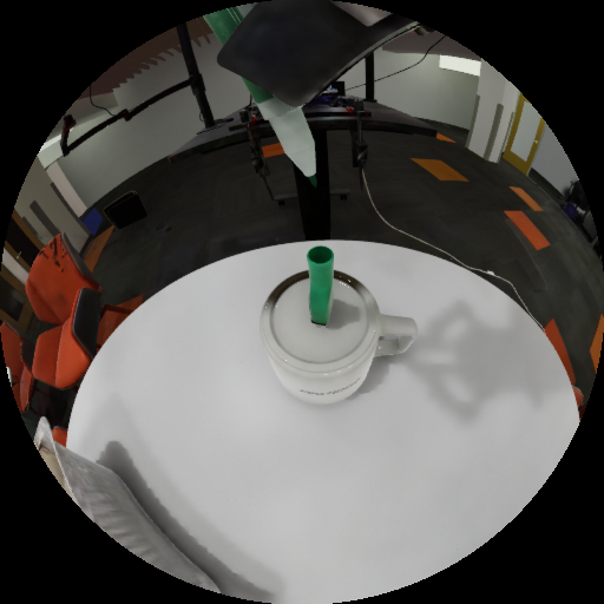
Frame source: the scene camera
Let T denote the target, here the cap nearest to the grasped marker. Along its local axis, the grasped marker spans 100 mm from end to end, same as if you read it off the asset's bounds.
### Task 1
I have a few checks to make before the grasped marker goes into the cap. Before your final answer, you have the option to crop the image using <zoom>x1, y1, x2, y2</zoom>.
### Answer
<zoom>190, 100, 430, 340</zoom>
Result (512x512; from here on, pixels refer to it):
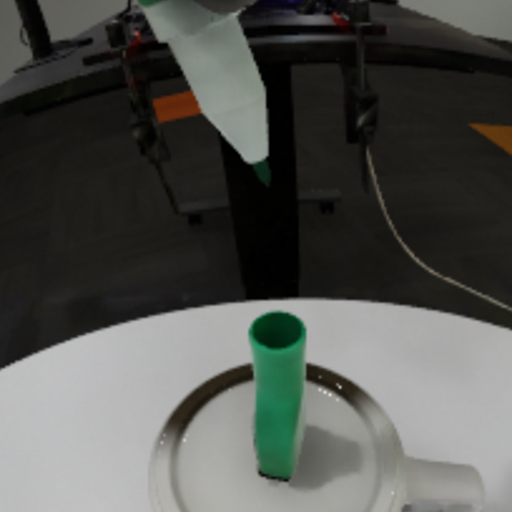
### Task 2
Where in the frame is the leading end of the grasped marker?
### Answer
(268, 187)
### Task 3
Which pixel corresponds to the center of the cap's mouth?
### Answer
(277, 329)
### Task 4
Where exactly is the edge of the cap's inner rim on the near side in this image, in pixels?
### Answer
(278, 348)
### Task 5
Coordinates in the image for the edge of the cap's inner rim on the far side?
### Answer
(276, 312)
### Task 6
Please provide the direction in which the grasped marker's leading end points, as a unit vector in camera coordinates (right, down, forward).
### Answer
[0.35, 0.49, 0.80]
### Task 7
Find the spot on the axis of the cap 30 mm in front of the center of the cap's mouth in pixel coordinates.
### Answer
(267, 185)
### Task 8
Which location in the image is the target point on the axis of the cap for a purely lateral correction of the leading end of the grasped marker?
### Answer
(268, 187)
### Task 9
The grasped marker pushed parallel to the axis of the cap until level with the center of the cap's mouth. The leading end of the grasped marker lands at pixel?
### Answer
(277, 330)
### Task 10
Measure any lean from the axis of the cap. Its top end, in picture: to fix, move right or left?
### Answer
right
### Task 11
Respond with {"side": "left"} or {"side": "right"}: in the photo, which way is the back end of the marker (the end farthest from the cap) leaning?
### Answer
{"side": "left"}
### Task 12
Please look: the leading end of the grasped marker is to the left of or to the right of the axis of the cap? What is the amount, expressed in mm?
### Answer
0.1 mm right
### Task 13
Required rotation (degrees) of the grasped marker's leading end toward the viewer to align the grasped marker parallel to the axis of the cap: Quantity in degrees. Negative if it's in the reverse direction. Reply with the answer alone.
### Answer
0
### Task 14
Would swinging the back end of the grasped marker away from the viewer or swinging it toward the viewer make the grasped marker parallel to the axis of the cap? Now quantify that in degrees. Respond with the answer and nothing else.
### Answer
0 degrees
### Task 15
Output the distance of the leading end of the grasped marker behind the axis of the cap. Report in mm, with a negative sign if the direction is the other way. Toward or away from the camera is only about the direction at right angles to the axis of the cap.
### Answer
-0.1
